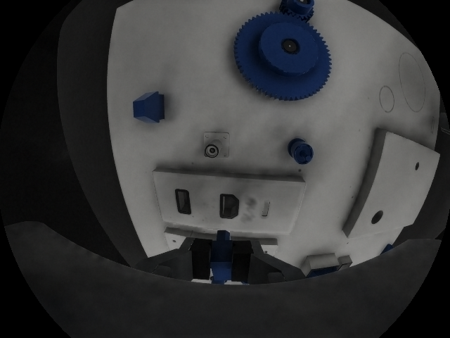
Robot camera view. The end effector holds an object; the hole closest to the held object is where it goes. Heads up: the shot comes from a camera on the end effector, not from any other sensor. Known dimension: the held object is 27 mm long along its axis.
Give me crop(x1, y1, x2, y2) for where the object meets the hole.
crop(150, 180, 290, 320)
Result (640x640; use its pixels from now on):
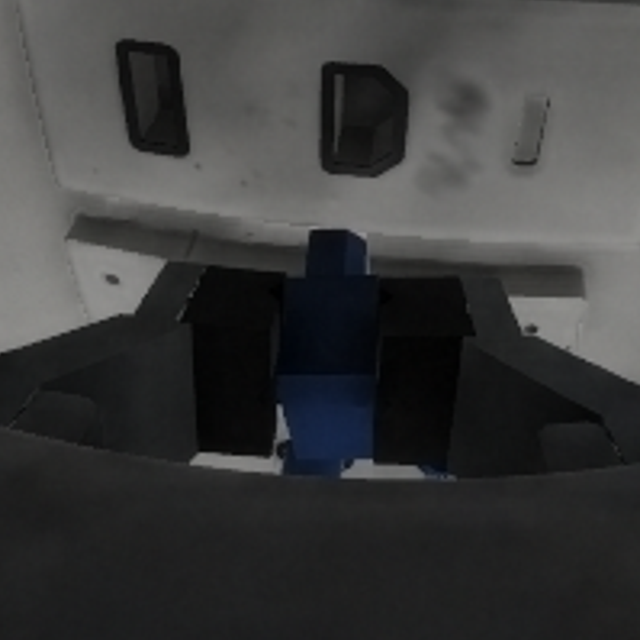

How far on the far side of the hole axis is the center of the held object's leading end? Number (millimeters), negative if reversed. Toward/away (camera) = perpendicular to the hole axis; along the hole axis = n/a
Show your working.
Leading end at [343, 270], hole at [363, 123]
Gap along the axis ≈ 22.3 mm
Pushed straight in, it lands at [359, 176]
Its miss has a component of 53.4 px further from the camera
Scale that way ≈ 4.59 px/mm
Offset = 53.4 / 4.59 = 11.6 mm
Answer: 11.6

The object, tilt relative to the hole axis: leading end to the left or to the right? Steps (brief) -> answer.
Leading end at [343, 270]
20 mm back along its center line: [336, 377]
If it were straight, that would be at [323, 378]
The difference has a component of 13.0 px to the right
At about 7.74 px/mm, that's 13.0 / 7.74 = 1.7 mm
Its back end leans asin(1.7 / 20) = 5° that way, so its leading end points to the left
Answer: Left

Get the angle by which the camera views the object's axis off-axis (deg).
47 degrees

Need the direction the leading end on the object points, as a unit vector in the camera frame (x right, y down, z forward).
[0.04, -0.36, 0.93]

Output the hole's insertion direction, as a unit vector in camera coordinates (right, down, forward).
[0.13, -0.38, 0.92]

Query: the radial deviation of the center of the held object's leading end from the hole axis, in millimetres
11.7 mm
